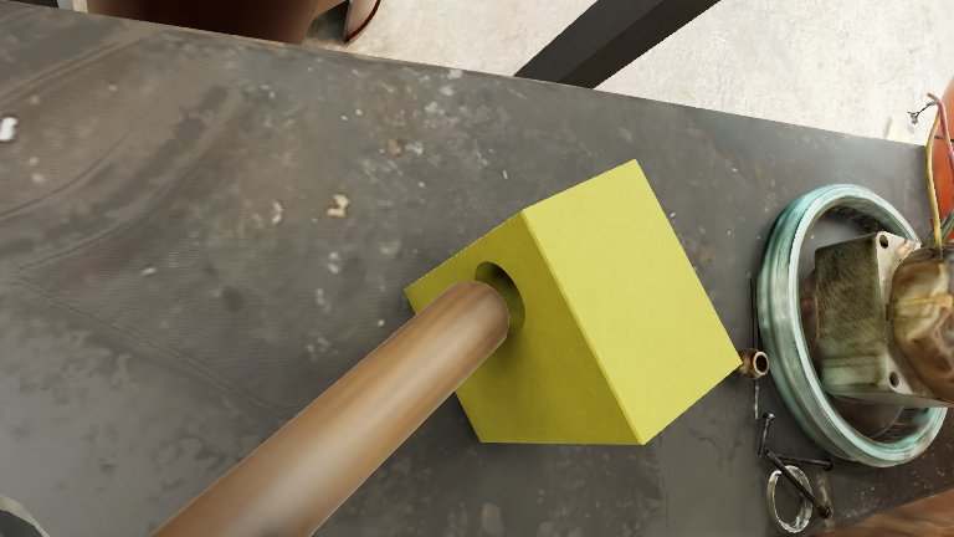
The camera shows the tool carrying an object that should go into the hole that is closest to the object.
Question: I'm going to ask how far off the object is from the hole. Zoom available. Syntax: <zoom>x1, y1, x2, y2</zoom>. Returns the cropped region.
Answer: <zoom>240, 137, 640, 537</zoom>
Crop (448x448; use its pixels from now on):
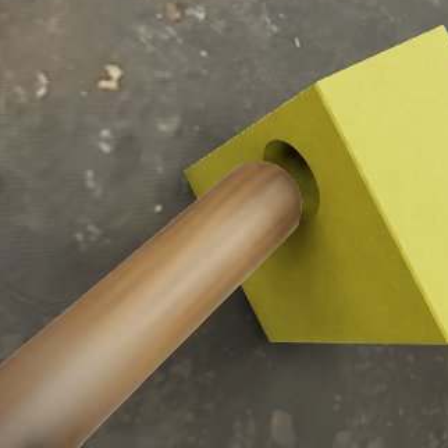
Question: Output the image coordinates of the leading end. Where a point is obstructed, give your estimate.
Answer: (275, 189)
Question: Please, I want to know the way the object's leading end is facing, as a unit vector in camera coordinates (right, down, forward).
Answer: [0.58, -0.48, 0.66]
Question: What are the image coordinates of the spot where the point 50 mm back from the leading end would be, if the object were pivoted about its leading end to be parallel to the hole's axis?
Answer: (102, 281)
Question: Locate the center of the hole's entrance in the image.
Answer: (290, 180)
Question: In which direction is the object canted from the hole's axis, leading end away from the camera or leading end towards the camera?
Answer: away
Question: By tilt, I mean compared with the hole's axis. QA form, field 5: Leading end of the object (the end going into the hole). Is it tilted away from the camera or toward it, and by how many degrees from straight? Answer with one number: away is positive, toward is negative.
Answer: 11°
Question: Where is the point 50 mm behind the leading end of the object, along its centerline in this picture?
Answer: (140, 312)
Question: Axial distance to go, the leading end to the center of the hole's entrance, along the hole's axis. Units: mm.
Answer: 3.3 mm
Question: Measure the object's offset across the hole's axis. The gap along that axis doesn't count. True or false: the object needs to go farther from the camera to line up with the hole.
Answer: False
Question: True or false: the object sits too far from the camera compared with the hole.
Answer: True
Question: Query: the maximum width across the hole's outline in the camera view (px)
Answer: 88 px
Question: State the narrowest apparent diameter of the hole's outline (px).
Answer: 44 px
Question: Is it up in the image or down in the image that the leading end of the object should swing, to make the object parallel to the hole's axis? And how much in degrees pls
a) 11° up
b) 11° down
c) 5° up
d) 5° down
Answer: b
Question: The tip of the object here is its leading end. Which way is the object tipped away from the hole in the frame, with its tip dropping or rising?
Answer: rising
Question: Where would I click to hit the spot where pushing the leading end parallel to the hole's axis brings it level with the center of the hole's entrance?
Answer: (284, 183)
